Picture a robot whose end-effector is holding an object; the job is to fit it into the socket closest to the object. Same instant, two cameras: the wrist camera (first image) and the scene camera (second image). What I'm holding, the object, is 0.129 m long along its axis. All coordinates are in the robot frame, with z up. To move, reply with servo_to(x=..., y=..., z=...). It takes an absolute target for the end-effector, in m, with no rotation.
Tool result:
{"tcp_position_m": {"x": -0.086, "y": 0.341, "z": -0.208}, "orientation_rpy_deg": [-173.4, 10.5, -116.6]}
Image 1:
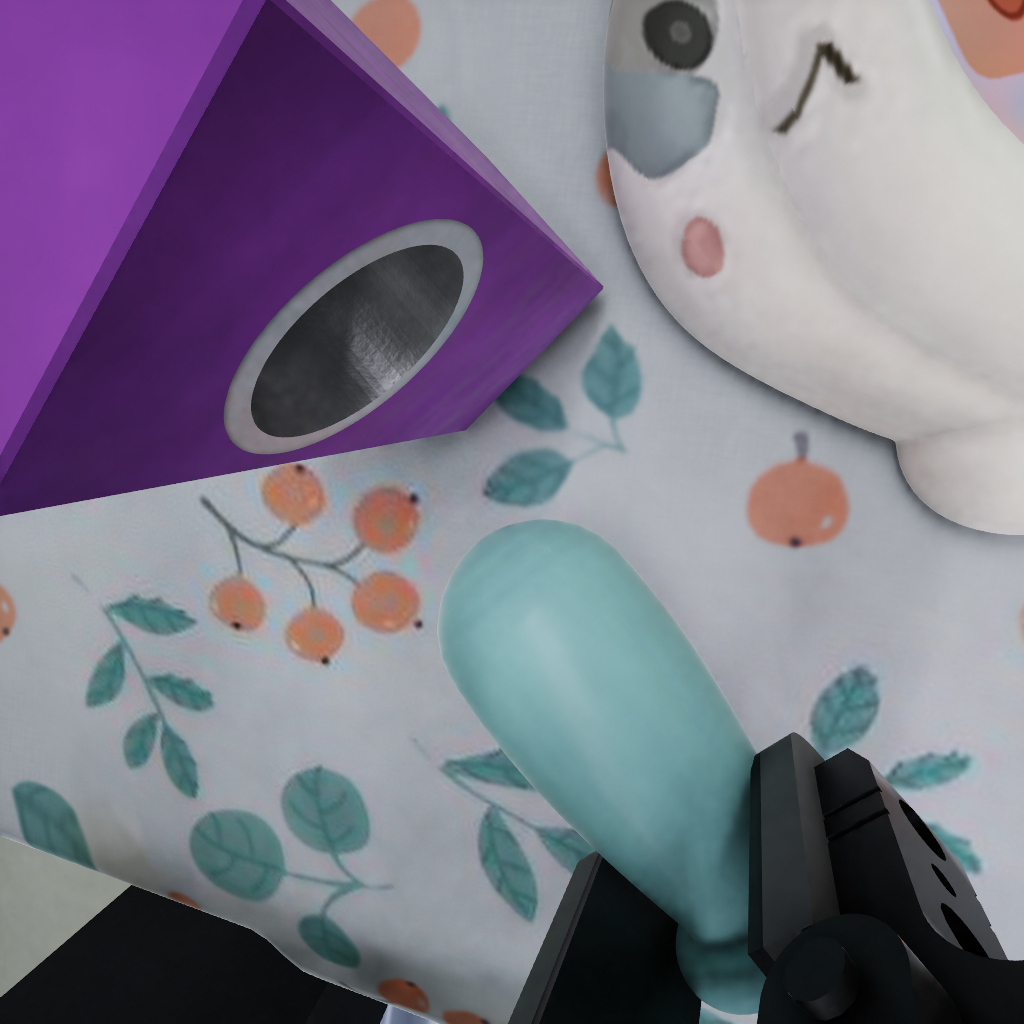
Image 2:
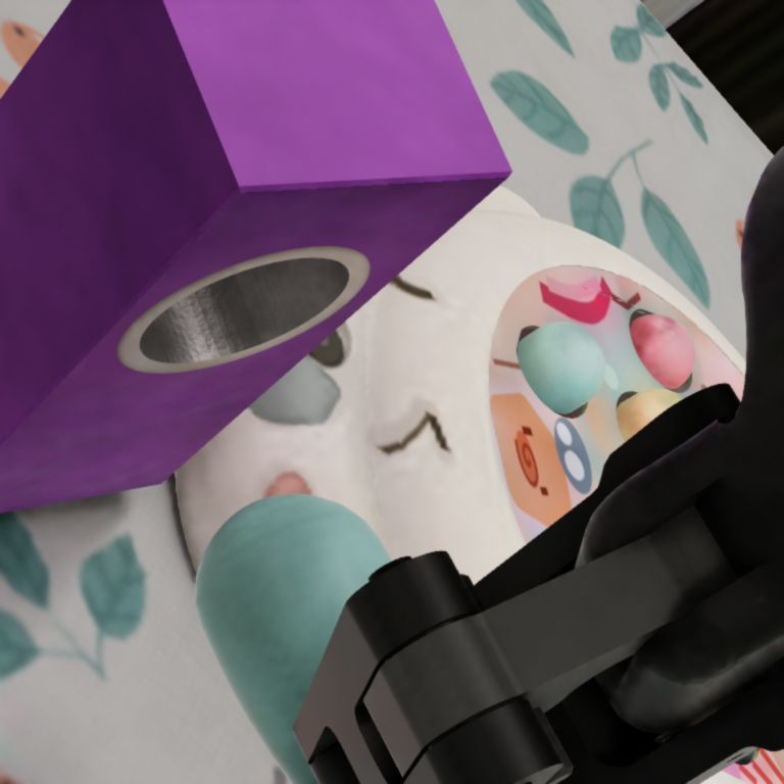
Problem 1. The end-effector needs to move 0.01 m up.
servo_to(x=-0.086, y=0.341, z=-0.198)
